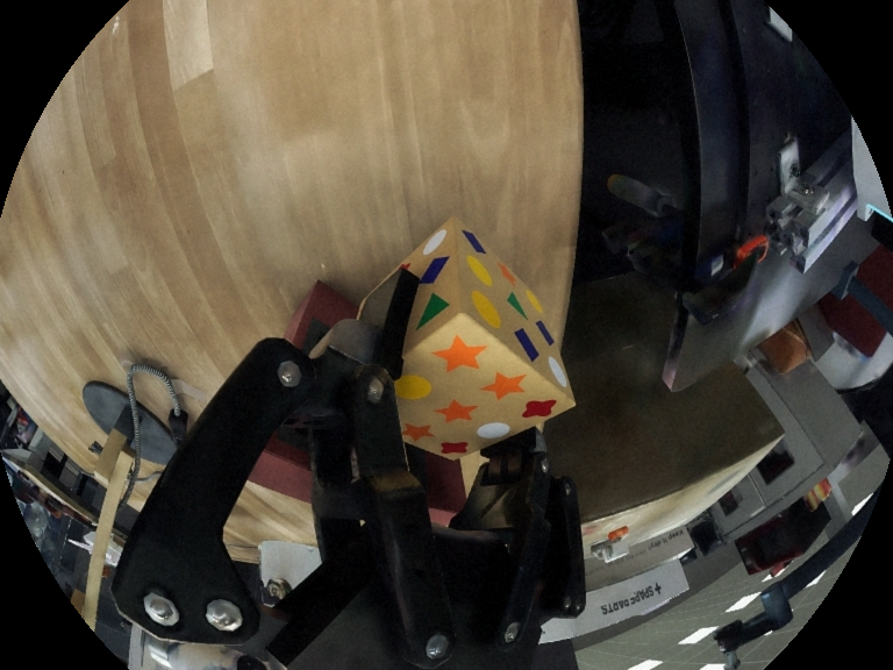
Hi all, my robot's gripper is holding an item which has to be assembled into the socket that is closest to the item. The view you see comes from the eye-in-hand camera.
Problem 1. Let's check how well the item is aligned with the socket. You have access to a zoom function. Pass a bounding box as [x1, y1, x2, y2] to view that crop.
[130, 250, 550, 670]
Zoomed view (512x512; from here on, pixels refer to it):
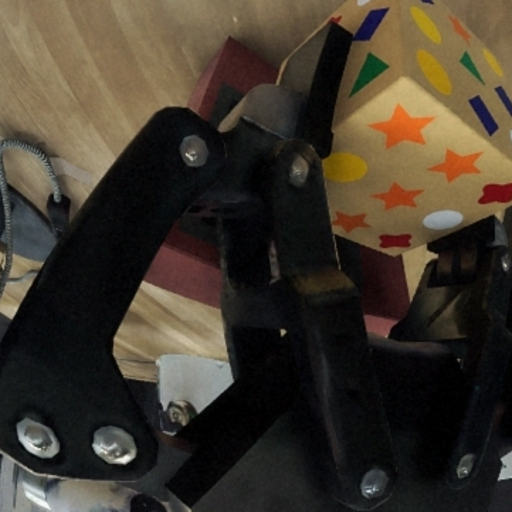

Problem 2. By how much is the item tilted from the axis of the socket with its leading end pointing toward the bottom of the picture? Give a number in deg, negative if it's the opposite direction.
-4

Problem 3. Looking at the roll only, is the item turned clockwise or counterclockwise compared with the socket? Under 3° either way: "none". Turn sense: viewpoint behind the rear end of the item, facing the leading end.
none

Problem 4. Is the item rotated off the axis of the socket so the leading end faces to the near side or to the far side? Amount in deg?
7° to the far side

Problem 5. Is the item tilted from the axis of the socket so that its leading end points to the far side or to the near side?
Far side

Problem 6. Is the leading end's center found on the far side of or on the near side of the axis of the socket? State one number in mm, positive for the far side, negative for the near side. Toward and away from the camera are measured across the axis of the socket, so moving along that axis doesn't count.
3.6
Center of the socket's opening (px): (286, 185)
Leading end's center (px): (334, 159)
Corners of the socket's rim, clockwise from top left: (232, 96), (342, 162), (350, 279), (200, 220)
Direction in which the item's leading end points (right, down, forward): [-0.71, 0.51, 0.48]
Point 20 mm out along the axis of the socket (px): (320, 156)
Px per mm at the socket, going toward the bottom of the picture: 2.8
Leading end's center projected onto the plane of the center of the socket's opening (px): (297, 189)
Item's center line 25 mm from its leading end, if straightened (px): (386, 115)
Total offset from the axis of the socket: 5.1 mm
